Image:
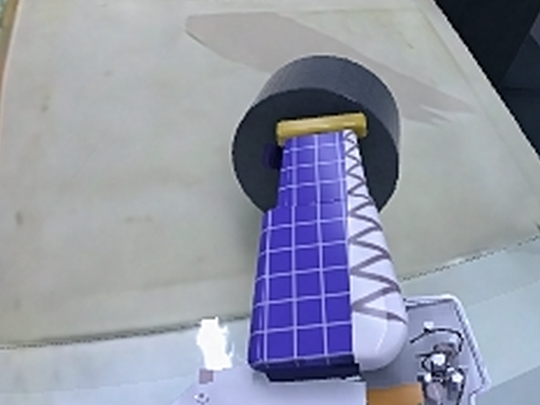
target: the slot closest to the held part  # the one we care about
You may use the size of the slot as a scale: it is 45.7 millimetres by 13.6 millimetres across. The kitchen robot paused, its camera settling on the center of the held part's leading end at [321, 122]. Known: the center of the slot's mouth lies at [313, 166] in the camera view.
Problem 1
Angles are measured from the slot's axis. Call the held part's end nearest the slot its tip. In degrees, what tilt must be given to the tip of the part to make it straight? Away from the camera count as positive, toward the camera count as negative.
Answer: +11°
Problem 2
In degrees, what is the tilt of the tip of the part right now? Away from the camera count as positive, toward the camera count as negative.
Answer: -11°
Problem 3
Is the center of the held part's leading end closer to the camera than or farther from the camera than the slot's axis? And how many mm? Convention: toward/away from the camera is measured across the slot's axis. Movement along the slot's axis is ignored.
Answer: 28.7 mm closer
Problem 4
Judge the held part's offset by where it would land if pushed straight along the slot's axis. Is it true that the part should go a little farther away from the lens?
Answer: Yes
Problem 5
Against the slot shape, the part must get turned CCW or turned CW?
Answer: CW
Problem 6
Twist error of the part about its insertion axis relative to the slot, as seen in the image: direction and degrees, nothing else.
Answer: counterclockwise 15°
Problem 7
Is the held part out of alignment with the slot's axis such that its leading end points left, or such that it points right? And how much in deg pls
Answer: 14° left
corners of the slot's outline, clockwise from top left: [270, 144], [361, 164], [355, 187], [267, 167]
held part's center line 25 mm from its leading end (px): [323, 160]
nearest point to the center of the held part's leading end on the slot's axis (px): [311, 174]
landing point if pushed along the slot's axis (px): [323, 115]
